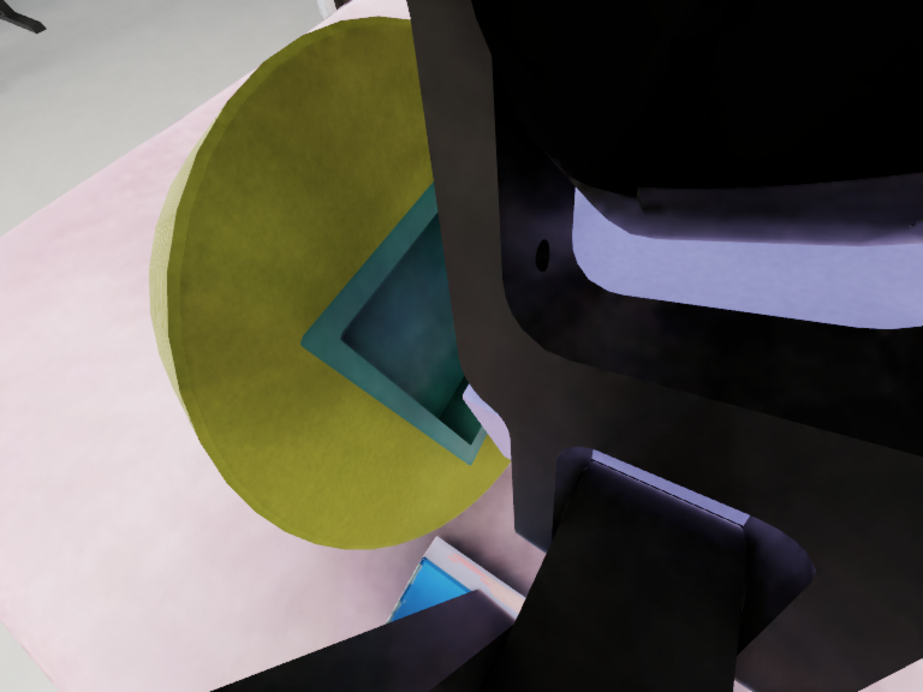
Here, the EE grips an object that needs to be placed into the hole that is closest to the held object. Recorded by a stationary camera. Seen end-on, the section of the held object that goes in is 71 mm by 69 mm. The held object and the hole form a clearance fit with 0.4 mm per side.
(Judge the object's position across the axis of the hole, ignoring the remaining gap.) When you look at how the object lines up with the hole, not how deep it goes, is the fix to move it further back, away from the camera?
No
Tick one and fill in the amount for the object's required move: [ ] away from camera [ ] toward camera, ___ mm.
Toward camera, 3.1 mm
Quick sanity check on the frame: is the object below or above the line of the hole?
Below
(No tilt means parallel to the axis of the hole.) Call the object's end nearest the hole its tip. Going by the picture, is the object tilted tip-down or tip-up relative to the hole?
tip-up
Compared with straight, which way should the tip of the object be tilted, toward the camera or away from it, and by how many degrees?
Away from the camera, 16°
